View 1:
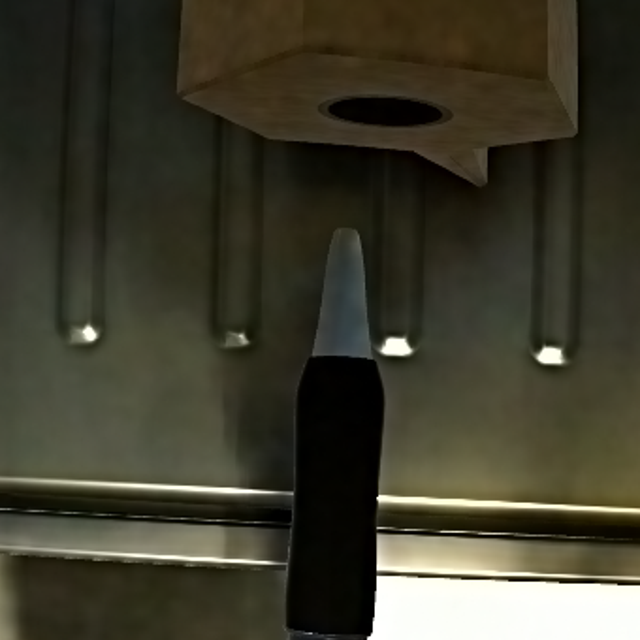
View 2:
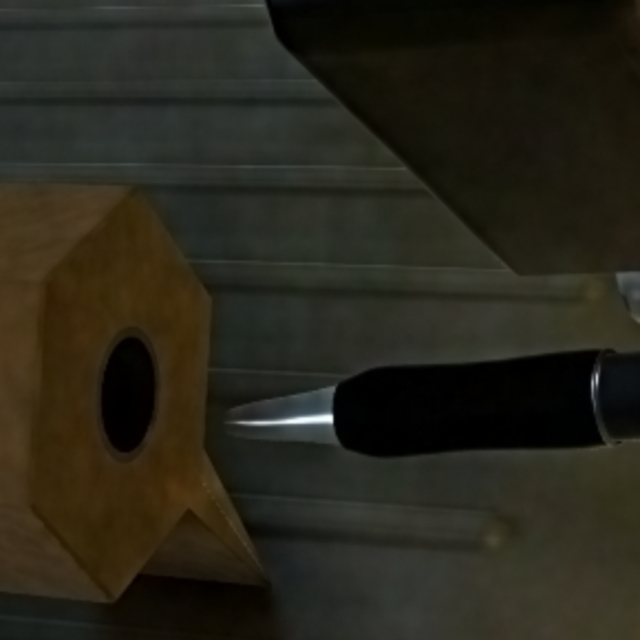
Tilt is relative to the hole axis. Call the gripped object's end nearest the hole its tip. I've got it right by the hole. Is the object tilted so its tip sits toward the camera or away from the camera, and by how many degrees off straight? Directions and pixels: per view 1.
Tip away from the camera, 8°

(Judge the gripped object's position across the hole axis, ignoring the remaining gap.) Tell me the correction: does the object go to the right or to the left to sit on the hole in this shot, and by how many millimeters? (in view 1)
To the right, 4.2 millimeters

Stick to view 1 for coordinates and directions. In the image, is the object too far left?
Yes
